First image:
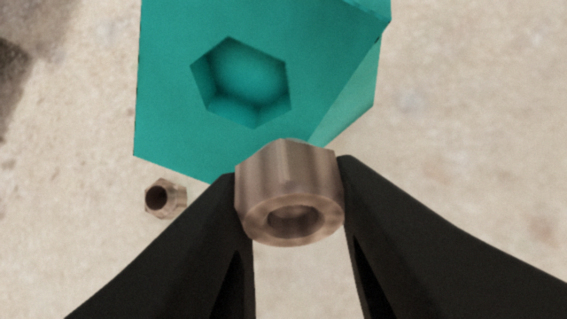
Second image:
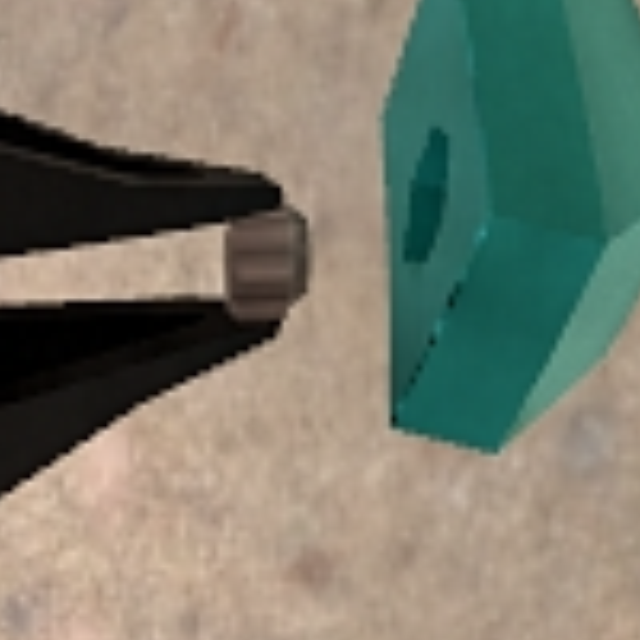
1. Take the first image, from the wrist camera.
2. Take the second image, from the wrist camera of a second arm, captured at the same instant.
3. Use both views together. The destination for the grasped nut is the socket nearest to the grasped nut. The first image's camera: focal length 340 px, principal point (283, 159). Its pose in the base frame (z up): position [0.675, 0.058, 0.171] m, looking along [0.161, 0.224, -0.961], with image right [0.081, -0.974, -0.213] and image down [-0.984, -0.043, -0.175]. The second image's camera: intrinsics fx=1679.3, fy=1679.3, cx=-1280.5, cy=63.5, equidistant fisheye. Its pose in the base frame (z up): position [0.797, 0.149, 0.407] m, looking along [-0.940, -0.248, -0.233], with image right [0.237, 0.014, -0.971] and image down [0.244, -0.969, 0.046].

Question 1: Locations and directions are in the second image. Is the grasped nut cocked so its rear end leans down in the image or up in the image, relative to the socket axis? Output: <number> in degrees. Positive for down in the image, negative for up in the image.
14

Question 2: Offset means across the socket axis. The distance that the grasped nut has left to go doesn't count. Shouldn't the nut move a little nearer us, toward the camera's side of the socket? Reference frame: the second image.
Yes

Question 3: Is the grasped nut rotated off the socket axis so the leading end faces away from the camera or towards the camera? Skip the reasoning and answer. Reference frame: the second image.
Towards

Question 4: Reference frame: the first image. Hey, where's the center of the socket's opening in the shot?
(241, 88)

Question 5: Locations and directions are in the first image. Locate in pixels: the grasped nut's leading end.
(286, 159)

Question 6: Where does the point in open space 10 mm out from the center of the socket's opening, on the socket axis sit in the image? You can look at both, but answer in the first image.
(230, 114)

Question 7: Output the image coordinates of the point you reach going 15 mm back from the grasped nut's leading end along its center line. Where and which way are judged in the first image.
(293, 220)

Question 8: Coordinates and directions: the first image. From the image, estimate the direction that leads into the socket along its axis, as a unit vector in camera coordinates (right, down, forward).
[0.18, -0.74, 0.65]

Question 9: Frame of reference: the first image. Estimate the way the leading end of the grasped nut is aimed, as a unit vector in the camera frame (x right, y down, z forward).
[-0.08, -0.74, 0.66]

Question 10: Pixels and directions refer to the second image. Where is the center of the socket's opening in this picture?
(426, 201)

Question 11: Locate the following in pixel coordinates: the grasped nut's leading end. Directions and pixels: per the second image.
(306, 255)

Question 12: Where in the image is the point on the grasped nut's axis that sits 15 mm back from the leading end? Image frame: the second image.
(231, 259)

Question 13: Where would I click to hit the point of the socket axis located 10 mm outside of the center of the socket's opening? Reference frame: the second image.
(378, 189)

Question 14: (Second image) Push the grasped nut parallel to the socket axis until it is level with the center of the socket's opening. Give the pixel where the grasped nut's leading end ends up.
(402, 278)

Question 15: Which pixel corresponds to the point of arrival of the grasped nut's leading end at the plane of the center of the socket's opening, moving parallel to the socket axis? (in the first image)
(300, 100)
